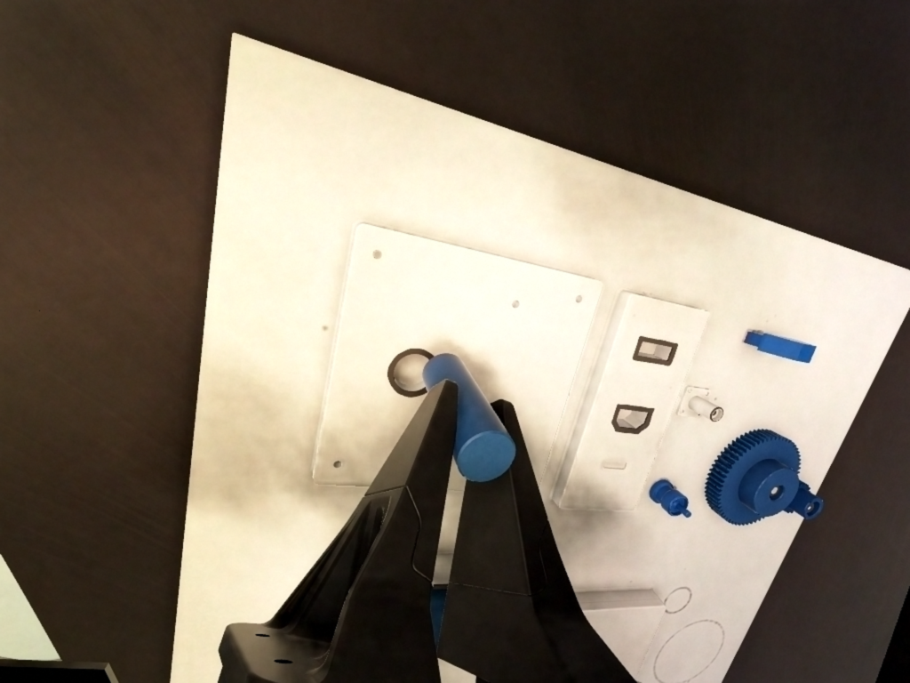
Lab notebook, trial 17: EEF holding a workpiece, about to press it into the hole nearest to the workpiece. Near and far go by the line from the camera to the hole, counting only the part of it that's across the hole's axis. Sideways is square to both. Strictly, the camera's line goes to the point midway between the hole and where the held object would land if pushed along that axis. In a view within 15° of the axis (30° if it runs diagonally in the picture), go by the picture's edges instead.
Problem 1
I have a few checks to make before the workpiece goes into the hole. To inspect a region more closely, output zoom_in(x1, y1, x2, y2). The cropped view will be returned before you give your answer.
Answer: zoom_in(320, 240, 560, 480)
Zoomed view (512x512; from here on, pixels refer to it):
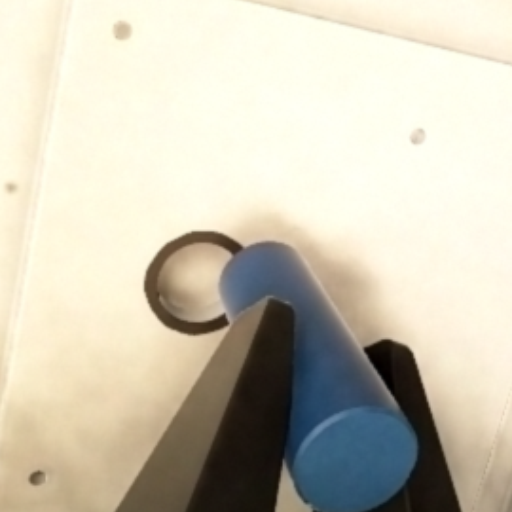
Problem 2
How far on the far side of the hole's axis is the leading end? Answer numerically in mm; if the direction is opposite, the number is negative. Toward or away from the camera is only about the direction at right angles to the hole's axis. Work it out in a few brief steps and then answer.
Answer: Leading end at (264, 282), hole at (200, 284)
Gap along the axis ≈ 24.0 mm
Pushed straight in, it lands at (235, 239)
Its miss has a component of 22.0 px closer to the camera
Scale that way ≈ 4.7 px/mm
Offset = 22.0 / 4.7 = 4.7 mm
Answer: -4.7
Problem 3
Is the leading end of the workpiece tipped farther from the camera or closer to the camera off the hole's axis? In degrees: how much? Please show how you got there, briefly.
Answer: If it were straight, the workpiece would be seen about 25° from end-on
It's seen about 30° from end-on
Its tail end leans 30 - 25 = 5° farther from the camera, so its leading end points closer to the camera
Answer: Closer, 5°
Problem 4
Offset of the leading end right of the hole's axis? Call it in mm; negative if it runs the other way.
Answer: 10.3
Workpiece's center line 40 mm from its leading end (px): (334, 420)
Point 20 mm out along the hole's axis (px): (219, 324)
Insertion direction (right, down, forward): [-0.26, -0.29, 0.92]
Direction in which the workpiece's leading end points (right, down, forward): [-0.25, -0.38, 0.89]
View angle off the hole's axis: 23°
